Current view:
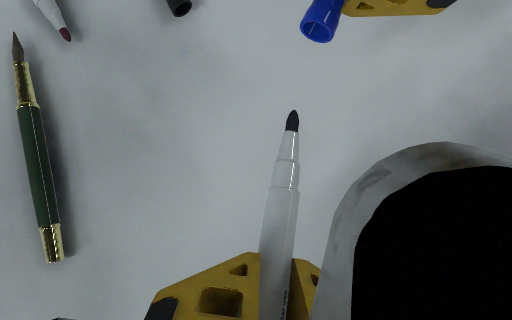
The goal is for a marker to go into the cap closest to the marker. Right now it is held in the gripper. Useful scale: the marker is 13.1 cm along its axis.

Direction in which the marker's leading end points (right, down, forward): [0.15, -0.97, 0.21]
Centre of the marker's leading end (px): (294, 110)
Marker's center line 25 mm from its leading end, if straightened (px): (266, 172)
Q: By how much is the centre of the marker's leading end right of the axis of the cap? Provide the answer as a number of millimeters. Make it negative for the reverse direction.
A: 4.6
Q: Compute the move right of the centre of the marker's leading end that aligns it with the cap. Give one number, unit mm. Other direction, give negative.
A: -4.6
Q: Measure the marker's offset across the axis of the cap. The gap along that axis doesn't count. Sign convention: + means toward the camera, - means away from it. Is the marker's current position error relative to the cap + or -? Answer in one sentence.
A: The error is +.
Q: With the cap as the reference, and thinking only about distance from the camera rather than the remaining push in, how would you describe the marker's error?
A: Closer to the camera than the target
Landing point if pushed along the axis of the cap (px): (328, 33)
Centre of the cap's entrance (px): (316, 31)
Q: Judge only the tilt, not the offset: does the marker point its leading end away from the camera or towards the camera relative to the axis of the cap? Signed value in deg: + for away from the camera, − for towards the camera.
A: 1
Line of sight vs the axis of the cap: 57 degrees
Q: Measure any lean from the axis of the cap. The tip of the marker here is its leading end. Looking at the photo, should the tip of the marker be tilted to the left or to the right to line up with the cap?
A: To the right.
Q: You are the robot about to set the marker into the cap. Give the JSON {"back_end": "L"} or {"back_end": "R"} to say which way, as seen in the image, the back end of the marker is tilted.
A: {"back_end": "R"}
